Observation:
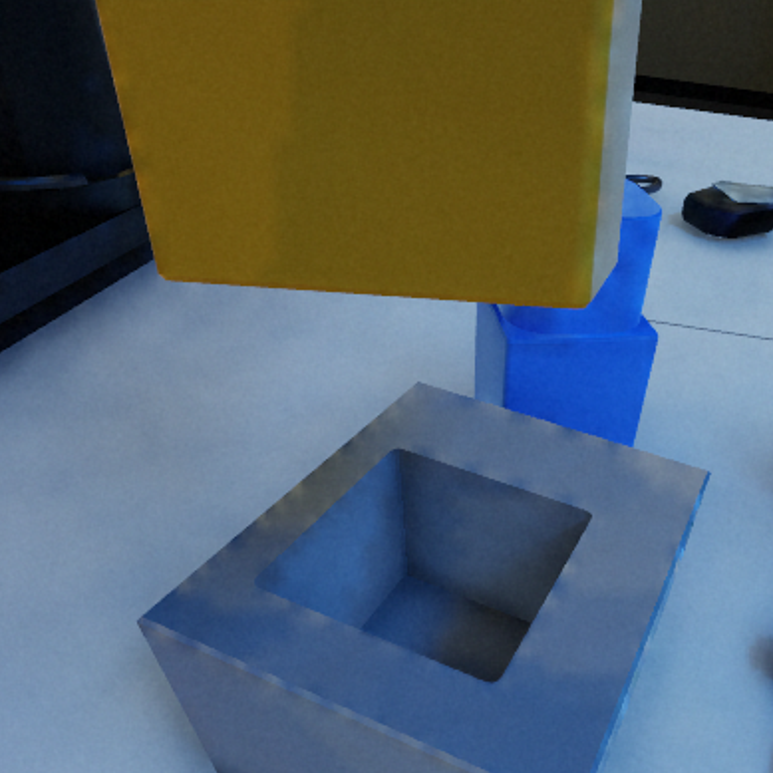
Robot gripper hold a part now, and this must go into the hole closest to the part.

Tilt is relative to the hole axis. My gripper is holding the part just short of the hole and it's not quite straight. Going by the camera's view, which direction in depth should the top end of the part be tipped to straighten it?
Toward the camera
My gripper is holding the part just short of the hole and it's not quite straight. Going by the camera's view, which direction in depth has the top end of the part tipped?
Away from the camera
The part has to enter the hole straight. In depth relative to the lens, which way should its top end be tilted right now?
Toward the lens
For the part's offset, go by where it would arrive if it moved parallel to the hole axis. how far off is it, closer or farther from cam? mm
closer, 1.9 mm
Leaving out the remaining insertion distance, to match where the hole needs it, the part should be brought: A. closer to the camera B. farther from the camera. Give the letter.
B
